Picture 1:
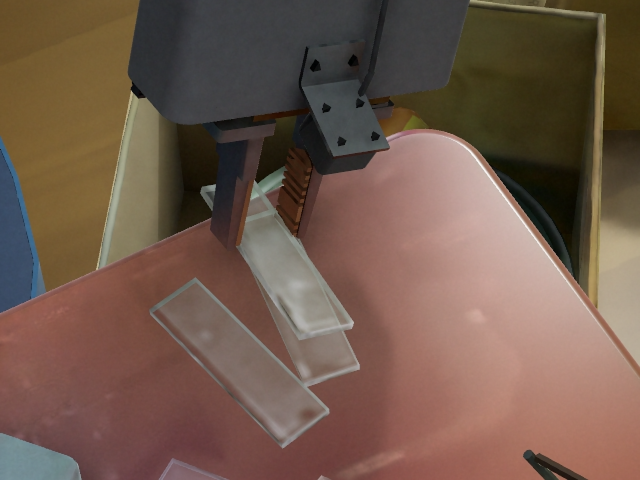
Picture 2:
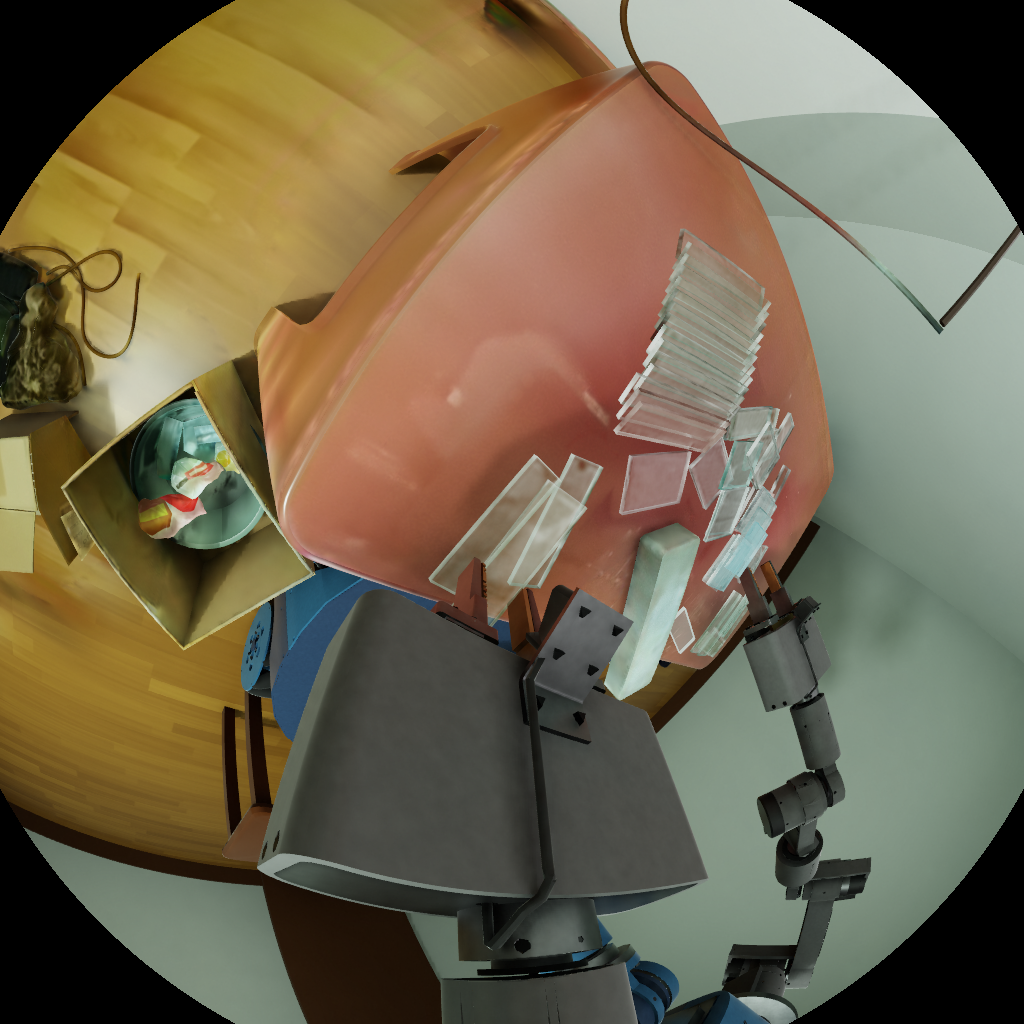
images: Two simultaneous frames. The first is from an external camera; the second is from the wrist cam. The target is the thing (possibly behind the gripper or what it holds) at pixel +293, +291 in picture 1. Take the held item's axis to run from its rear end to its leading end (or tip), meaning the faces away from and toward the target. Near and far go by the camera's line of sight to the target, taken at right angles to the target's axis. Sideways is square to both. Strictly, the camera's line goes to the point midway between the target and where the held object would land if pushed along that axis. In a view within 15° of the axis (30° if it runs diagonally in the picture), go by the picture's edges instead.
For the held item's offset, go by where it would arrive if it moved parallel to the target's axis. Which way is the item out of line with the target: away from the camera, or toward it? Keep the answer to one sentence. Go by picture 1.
It is out of line away from the camera.
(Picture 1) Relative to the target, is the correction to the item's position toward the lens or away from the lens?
Toward the lens
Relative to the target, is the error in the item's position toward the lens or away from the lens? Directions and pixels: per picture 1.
Away from the lens
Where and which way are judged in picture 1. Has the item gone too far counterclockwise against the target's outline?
Yes
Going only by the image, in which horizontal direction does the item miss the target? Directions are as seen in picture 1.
Leftward
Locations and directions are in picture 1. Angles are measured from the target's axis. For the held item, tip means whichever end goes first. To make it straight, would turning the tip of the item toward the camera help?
No
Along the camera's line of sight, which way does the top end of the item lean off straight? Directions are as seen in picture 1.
Away from the camera
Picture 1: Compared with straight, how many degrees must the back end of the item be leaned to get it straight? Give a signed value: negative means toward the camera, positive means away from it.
-11°
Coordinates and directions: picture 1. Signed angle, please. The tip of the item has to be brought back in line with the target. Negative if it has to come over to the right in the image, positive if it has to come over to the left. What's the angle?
-17°
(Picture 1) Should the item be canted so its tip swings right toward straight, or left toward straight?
Right
